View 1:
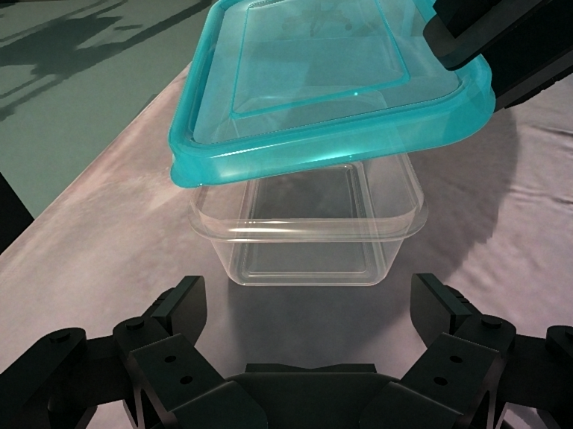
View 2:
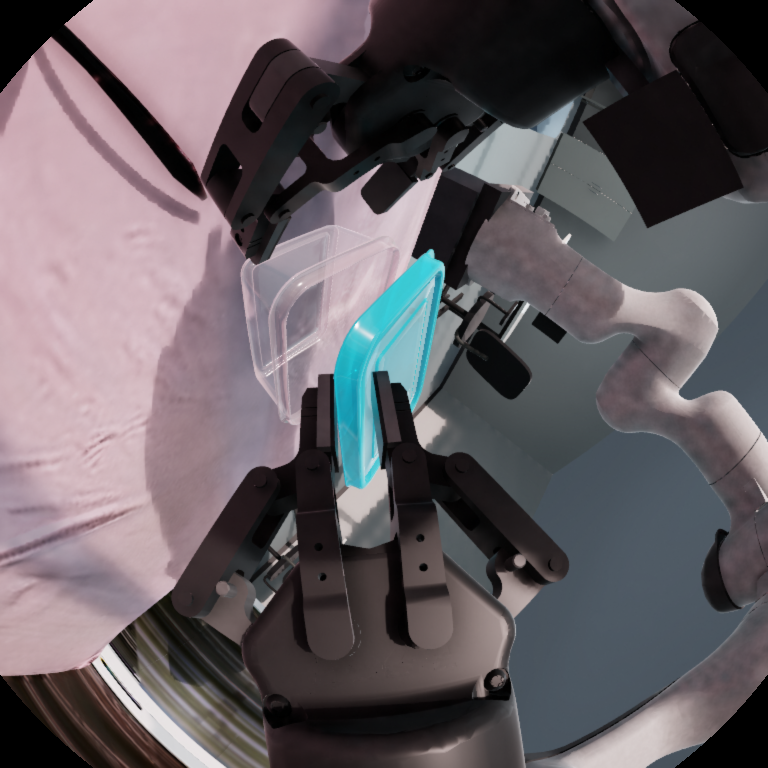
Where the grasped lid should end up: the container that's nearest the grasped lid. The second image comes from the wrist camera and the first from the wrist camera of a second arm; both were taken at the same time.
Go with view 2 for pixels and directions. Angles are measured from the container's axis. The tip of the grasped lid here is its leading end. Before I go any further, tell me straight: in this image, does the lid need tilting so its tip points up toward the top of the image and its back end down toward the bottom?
Yes

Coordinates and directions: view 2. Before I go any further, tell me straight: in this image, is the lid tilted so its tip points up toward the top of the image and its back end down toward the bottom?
No

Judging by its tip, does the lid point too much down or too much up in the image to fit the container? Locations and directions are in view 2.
down

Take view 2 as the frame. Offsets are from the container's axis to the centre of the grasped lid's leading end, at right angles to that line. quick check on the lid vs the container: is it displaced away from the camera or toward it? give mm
toward the camera, 5.8 mm

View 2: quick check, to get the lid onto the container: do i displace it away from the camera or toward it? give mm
away from the camera, 5.8 mm
